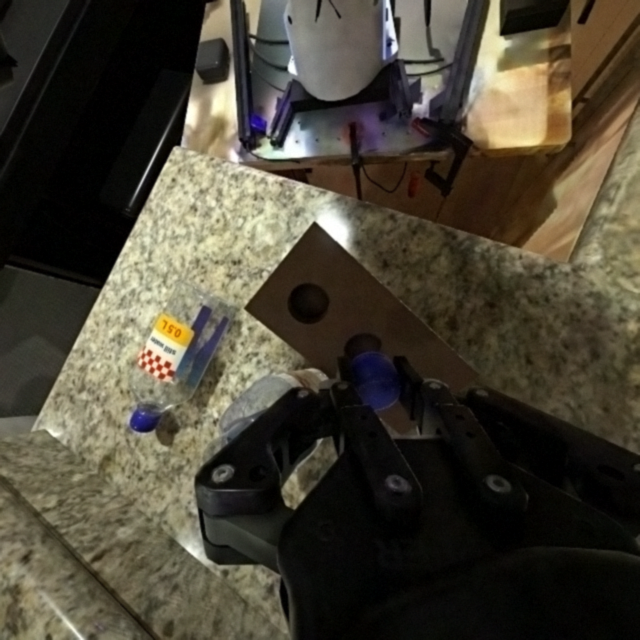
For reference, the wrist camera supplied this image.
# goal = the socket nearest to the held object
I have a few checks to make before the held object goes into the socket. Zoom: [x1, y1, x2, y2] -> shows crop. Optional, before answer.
[300, 290, 420, 410]
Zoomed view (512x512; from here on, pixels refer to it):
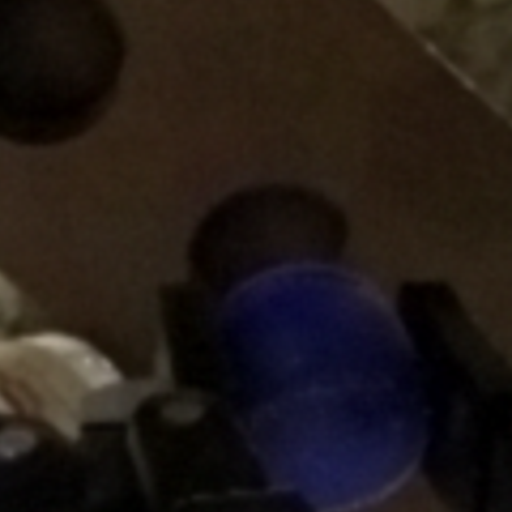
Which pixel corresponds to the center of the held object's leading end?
(297, 337)
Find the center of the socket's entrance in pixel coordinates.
(273, 263)
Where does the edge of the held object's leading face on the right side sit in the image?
(392, 315)
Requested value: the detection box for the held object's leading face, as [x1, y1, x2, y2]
[202, 259, 393, 409]
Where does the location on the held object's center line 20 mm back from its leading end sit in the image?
(321, 430)
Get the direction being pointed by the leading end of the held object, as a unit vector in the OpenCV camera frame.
[0.00, -0.46, 0.89]
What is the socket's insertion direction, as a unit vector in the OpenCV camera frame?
[0.05, -0.31, 0.95]
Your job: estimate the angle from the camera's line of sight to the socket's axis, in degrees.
26 degrees
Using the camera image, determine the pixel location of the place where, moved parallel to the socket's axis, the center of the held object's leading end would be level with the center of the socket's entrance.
(269, 234)
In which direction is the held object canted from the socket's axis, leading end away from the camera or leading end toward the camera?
toward
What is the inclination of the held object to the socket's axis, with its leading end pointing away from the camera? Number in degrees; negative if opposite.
-10
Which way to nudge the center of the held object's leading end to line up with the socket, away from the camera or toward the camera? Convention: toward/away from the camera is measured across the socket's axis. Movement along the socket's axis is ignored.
away
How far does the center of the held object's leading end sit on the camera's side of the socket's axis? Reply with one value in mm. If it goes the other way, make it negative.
5.9
